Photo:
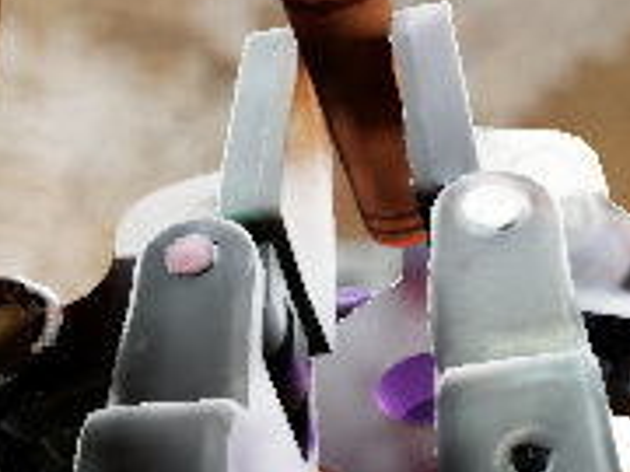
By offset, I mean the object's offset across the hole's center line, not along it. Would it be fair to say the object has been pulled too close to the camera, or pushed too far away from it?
pushed

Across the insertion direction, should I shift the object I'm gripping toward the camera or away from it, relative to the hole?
I should shift it toward the camera.

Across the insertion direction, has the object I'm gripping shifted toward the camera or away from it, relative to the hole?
It has shifted away from the camera.

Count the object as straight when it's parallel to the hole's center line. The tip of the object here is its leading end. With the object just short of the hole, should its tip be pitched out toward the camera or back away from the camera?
Out toward the camera
